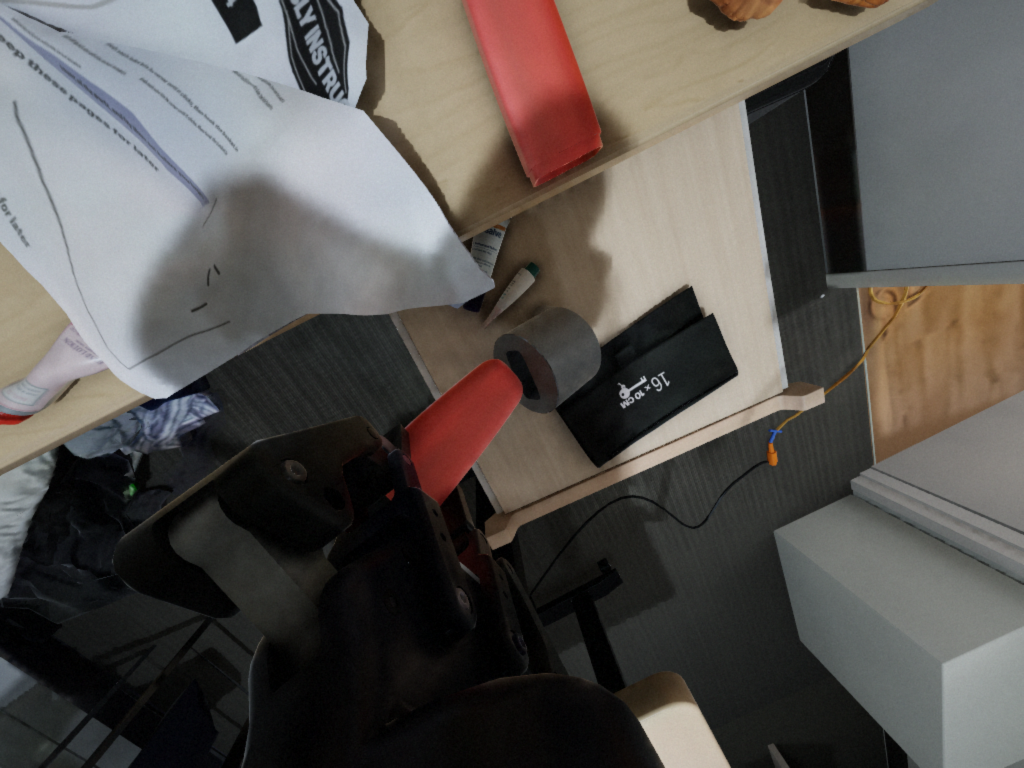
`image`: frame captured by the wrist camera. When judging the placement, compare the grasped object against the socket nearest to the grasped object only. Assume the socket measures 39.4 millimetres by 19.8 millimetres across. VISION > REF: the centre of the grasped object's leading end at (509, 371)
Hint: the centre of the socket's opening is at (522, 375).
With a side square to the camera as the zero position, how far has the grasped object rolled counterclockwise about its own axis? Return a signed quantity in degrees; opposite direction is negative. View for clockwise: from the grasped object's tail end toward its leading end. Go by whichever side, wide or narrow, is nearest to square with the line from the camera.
-10

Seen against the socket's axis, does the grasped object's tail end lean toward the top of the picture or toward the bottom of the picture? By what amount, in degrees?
down, 12°

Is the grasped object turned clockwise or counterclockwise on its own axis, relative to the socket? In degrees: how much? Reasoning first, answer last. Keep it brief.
Across its leading end, its midline runs from (499, 360) to (518, 382)
Matched to the socket, that would run from (501, 360) to (516, 382)
So it's rolled about 14° counterclockwise
Final answer: counterclockwise, 14°

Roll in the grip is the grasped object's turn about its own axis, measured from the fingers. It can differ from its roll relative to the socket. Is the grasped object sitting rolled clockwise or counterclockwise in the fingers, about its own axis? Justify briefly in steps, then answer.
Across its leading end, its midline runs from (499, 360) to (518, 382)
Square in the fingers, that would run from (501, 360) to (516, 382)
So it's rolled about 15° counterclockwise
Final answer: counterclockwise

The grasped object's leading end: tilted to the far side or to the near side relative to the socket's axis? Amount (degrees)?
far side, 1°

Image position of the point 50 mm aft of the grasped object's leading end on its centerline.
(461, 423)

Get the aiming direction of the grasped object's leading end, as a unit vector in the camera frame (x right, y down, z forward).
[0.58, -0.65, 0.49]

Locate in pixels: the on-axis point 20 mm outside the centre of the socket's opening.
(502, 390)

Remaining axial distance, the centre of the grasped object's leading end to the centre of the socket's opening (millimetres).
7.6 mm

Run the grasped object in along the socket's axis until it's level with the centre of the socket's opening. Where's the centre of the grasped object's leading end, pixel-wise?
(516, 366)
